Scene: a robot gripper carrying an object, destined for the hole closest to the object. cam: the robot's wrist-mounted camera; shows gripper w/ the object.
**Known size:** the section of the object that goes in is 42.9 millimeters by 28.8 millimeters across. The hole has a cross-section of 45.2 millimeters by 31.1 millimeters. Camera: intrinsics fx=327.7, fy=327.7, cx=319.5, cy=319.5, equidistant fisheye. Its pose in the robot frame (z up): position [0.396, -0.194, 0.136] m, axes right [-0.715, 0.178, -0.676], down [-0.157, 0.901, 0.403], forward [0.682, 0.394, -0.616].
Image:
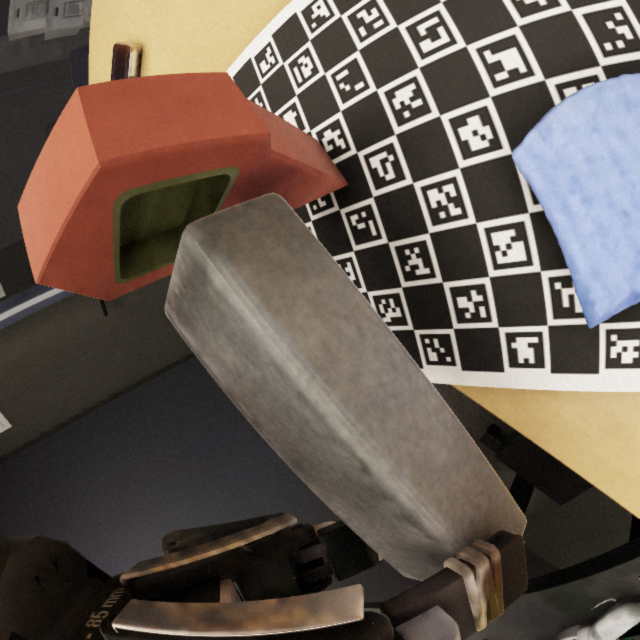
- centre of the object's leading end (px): (210, 252)
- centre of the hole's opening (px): (167, 231)
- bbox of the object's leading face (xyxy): [160, 185, 276, 308]
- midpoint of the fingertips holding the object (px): (461, 531)
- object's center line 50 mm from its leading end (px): (328, 400)
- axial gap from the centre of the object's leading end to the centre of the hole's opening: 14.8 mm
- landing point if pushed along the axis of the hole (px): (188, 208)
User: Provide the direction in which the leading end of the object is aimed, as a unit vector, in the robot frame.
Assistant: [0.56, -0.82, 0.12]
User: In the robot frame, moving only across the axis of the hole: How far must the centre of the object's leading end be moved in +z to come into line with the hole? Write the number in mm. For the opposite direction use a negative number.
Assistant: 4.7
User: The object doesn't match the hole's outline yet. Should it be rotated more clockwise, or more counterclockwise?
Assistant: It should be rotated more counterclockwise.
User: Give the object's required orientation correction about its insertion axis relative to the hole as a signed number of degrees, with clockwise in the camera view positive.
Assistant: -1.6°
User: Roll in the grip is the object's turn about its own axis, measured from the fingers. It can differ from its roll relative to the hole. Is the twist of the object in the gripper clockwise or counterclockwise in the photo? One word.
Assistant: clockwise
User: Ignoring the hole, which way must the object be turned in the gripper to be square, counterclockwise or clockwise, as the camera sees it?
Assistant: It must be turned counterclockwise in the gripper.
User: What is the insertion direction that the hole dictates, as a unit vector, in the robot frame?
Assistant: [0.50, -0.87, 0.00]
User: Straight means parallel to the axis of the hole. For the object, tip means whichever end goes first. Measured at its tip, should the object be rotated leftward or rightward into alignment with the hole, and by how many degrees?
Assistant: Rightward, 8.0°
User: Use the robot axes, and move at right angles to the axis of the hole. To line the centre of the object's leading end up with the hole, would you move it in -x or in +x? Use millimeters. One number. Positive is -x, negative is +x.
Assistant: -8.2
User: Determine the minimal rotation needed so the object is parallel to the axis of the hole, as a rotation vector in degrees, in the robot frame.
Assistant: [6, 3, -4]
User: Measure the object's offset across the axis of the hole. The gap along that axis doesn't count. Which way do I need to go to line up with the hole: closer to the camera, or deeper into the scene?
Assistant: Deeper into the scene.
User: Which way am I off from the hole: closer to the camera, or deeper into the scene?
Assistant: Closer to the camera.
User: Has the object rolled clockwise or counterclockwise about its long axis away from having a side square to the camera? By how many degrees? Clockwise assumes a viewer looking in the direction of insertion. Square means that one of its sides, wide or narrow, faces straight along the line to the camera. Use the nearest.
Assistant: clockwise, 30.8°
